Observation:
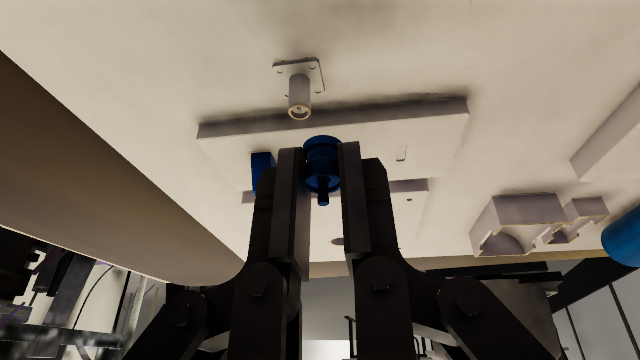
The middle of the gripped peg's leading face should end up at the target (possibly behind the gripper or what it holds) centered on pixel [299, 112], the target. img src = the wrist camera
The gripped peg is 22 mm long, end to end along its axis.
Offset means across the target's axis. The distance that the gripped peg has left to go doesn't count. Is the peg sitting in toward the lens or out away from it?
out
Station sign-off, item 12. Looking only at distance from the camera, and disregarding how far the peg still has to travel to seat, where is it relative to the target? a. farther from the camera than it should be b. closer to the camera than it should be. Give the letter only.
a
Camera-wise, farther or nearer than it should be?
Farther
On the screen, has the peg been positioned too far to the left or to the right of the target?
It has been positioned too far to the right.
